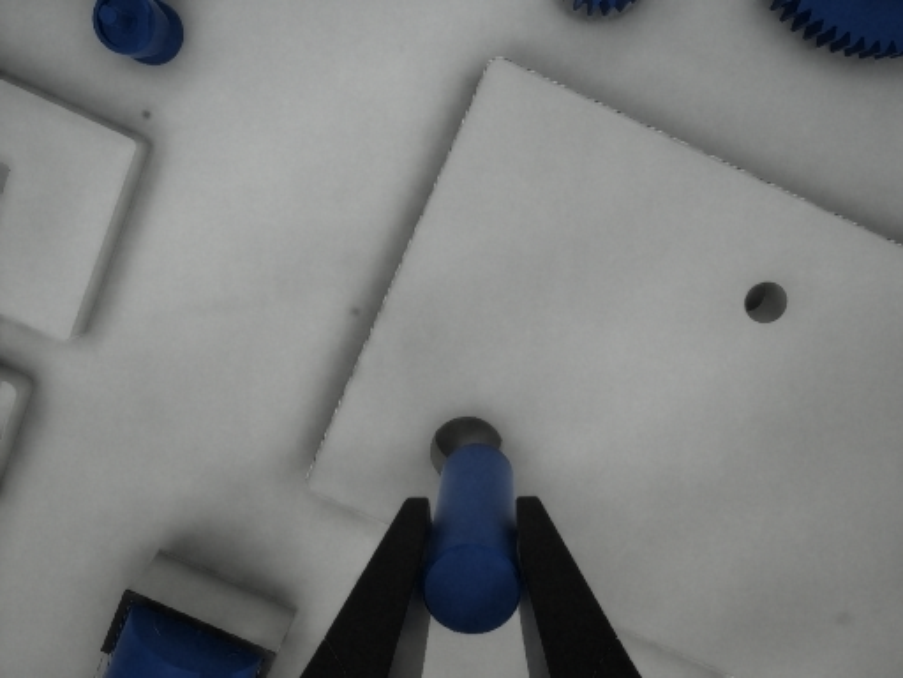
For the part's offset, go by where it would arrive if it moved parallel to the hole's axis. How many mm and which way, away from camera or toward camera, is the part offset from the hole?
3.5 mm away from the camera.
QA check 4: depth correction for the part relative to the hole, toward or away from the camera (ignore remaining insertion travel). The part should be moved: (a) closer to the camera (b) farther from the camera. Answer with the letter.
a
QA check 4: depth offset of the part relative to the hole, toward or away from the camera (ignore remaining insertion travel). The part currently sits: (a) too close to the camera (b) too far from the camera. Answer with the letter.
b
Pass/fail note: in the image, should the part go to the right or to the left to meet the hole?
To the left
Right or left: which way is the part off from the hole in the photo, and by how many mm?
Right, 2.6 mm
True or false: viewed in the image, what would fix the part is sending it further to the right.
False
